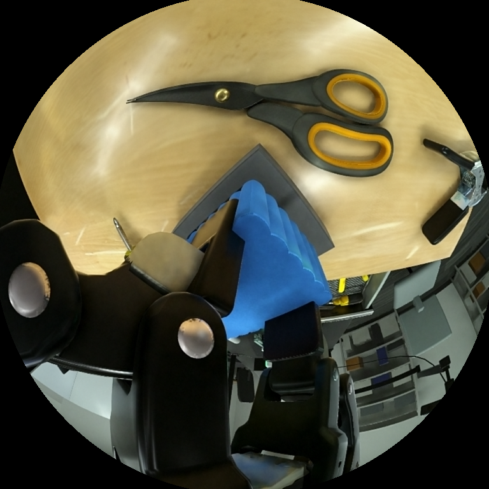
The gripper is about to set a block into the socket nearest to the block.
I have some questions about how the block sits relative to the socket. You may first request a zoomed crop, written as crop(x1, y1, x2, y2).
crop(110, 80, 350, 320)
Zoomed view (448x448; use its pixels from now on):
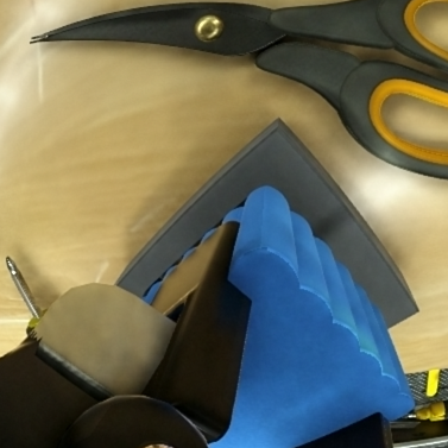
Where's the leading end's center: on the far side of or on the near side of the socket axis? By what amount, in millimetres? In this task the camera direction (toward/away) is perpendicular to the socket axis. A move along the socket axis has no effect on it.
13.7 mm to the near side
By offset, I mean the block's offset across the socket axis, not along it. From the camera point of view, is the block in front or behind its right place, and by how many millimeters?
In front, 13.7 mm
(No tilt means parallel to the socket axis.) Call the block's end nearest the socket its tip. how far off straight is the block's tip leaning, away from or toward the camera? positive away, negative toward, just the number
+2°
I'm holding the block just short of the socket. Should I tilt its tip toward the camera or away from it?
Toward the camera.
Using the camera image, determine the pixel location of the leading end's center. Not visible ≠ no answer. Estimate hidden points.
(236, 326)
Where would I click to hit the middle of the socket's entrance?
(240, 295)
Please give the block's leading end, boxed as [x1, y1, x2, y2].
[107, 178, 386, 409]
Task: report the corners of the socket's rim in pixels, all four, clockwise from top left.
(136, 299), (263, 184), (358, 291), (227, 367)
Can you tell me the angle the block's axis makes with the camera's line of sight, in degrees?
42
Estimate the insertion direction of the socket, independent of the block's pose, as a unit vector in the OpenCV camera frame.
[0.09, -0.64, 0.76]
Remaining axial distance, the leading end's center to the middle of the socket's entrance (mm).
30.3 mm
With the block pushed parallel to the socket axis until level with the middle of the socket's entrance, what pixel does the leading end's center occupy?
(248, 263)
